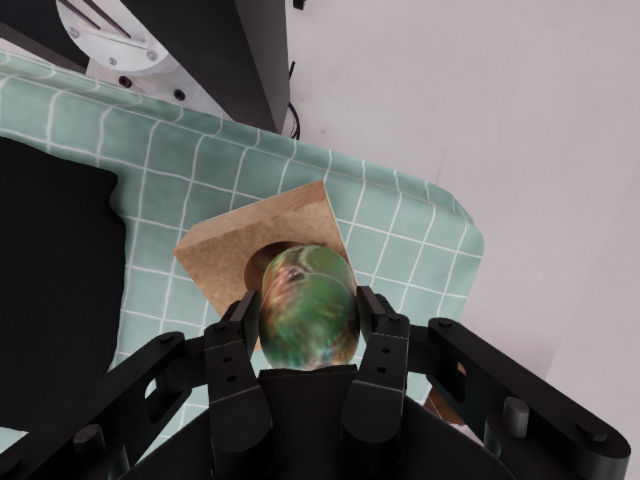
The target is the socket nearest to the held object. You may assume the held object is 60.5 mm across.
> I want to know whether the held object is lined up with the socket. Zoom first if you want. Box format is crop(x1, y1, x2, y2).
crop(180, 190, 410, 420)
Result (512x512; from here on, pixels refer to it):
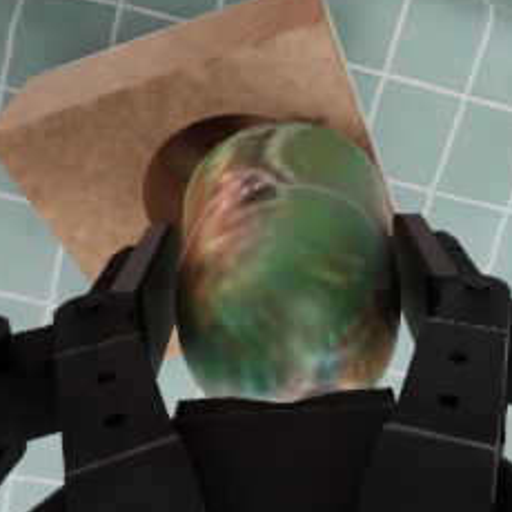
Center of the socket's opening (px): (242,198)
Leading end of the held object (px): (286,213)
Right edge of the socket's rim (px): (339,199)
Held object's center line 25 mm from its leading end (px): (287,264)
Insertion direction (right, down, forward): [-0.06, -0.49, 0.87]
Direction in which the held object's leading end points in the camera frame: [-0.05, -0.37, 0.93]
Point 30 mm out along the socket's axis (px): (237,267)
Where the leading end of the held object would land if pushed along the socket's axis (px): (285,194)
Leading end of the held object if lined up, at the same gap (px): (240,217)
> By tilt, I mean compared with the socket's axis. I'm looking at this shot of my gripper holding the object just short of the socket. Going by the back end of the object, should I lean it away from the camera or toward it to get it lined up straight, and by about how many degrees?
Away from the camera, 7.6°
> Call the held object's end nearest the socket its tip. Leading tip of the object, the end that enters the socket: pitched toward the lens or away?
Away
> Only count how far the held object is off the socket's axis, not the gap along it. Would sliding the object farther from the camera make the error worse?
No
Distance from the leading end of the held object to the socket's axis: 1.36 cm
